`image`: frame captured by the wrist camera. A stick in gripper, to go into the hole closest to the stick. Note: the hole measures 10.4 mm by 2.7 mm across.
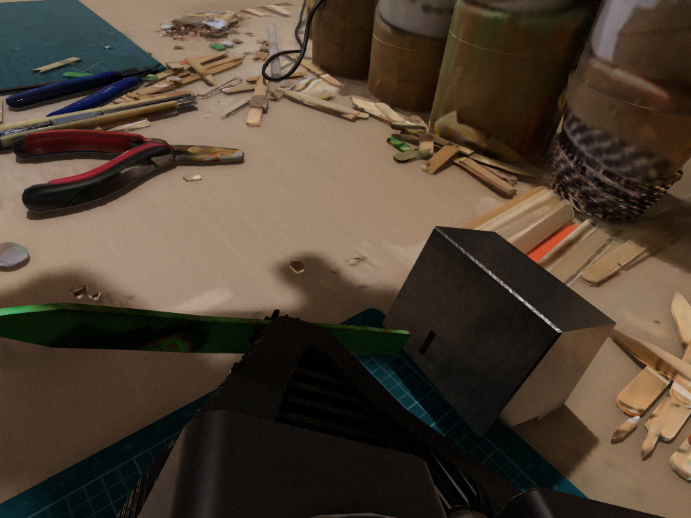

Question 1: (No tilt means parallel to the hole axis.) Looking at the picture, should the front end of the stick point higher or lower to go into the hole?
higher
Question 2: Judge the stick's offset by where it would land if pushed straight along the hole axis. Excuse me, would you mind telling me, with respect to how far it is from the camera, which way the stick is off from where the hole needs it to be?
Too near the camera
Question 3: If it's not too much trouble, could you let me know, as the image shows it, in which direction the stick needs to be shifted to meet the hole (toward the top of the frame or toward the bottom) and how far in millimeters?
Toward the bottom of the frame, 1.0 mm
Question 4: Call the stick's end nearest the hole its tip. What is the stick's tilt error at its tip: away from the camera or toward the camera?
The tip is off by 3° away from the camera.
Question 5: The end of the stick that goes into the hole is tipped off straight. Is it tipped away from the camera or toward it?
away
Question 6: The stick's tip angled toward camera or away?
away
